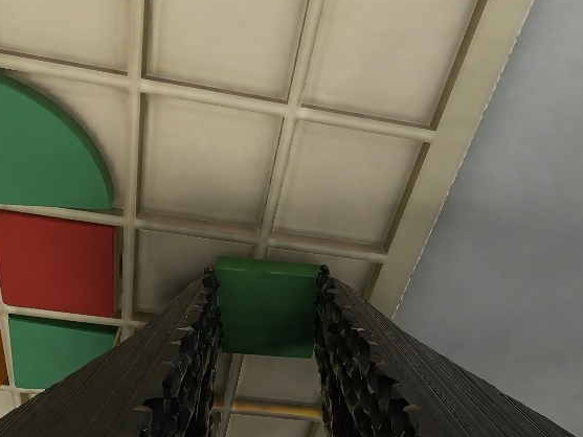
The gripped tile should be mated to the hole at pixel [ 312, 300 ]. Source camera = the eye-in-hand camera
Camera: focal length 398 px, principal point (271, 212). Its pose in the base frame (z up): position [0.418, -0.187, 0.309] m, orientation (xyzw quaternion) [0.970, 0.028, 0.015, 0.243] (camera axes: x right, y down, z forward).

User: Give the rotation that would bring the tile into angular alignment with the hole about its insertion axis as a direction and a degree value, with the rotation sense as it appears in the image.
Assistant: clockwise 4 deg

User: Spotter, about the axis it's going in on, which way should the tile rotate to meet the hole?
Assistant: Clockwise

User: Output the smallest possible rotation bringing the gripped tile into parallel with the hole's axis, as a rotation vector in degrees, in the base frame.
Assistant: [0, 0, 0]

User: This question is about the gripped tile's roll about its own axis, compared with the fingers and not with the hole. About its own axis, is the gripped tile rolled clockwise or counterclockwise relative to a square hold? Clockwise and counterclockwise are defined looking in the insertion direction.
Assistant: clockwise

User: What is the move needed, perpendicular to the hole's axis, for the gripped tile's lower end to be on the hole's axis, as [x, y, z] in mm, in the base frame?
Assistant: [11.2, 0.9, 0.0]

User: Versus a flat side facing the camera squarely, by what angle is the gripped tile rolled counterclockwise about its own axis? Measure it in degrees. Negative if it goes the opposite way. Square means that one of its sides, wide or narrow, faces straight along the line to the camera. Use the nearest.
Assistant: -8

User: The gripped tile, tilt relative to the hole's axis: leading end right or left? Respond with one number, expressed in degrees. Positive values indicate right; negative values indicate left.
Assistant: 0

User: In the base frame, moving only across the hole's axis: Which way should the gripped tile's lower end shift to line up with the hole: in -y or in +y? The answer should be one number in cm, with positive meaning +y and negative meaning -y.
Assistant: 0.09

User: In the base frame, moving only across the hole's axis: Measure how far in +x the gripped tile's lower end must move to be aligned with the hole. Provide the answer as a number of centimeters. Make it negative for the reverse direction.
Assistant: 1.12

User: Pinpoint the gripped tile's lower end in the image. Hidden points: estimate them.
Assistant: (267, 303)

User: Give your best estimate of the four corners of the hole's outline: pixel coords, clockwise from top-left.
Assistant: (267, 245), (384, 263), (351, 347), (248, 334)

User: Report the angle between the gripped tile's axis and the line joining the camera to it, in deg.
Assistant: 41

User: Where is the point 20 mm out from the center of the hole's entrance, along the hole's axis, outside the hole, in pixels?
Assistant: (323, 367)

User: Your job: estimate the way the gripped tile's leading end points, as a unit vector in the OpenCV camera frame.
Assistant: [-0.02, -0.47, 0.88]

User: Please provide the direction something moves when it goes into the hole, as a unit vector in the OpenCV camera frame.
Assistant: [-0.02, -0.47, 0.88]

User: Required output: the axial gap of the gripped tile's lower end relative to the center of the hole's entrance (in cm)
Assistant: 0.05

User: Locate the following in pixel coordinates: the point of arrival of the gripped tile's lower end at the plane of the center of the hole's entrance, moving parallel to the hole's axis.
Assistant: (266, 301)

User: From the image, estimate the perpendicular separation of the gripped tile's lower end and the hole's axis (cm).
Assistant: 1.12
